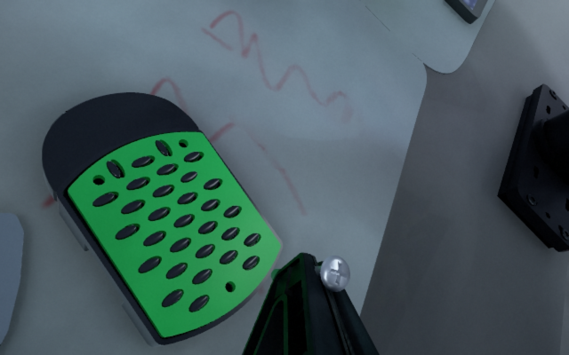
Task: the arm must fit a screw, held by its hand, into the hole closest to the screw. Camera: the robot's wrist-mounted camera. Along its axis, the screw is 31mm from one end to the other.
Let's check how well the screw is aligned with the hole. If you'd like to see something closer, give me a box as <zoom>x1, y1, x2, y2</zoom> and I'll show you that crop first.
<zoom>160, 185, 330, 355</zoom>
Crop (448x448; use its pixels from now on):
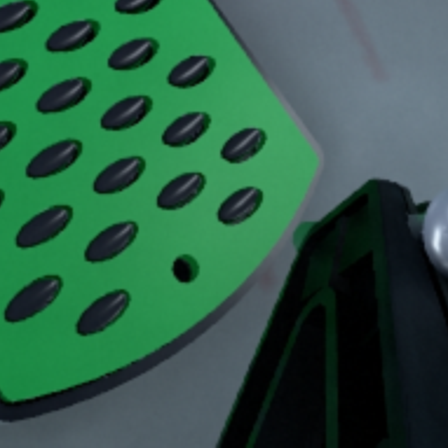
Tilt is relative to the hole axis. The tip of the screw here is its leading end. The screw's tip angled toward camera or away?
away
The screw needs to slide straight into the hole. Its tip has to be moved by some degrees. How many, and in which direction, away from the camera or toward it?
4 degrees, toward the camera.
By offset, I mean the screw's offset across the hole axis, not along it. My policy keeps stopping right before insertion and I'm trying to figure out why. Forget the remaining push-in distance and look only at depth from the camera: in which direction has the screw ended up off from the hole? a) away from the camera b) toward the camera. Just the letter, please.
b
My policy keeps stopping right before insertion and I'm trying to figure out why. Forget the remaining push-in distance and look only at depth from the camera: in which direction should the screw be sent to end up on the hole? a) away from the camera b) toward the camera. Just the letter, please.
a
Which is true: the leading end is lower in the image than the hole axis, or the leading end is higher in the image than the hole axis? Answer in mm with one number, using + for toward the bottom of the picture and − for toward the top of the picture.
3.1
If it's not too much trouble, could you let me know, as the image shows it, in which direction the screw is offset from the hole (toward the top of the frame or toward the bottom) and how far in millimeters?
Toward the bottom of the frame, 3.1 mm
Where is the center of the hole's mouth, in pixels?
(185, 268)
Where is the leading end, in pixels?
(307, 238)
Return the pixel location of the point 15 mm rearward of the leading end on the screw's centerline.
(376, 236)
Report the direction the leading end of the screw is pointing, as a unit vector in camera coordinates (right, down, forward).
[-0.46, 0.24, 0.85]
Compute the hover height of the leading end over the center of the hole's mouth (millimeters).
46.9
